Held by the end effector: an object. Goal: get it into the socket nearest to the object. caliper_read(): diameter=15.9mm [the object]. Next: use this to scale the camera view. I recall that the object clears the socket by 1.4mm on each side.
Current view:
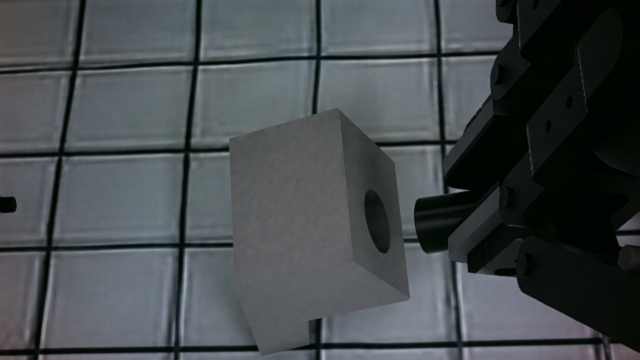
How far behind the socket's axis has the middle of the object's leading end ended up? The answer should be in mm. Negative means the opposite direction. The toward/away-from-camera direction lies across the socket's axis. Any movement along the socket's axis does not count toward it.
0.1
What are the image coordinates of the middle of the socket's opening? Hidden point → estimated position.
(377, 221)
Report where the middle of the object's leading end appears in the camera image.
(423, 226)
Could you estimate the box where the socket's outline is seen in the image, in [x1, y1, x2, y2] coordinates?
[364, 188, 390, 253]
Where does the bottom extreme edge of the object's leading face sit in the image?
(428, 254)
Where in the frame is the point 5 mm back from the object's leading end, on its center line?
(440, 223)
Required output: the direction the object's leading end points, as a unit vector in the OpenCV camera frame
[-0.91, 0.17, 0.38]
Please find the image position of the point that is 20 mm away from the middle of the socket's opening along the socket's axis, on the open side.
(444, 205)
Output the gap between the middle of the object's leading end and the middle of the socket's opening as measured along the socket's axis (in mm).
12.6 mm
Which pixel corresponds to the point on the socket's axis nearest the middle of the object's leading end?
(419, 211)
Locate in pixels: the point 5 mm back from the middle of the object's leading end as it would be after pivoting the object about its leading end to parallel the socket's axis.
(440, 222)
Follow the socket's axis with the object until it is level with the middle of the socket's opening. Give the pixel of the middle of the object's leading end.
(381, 235)
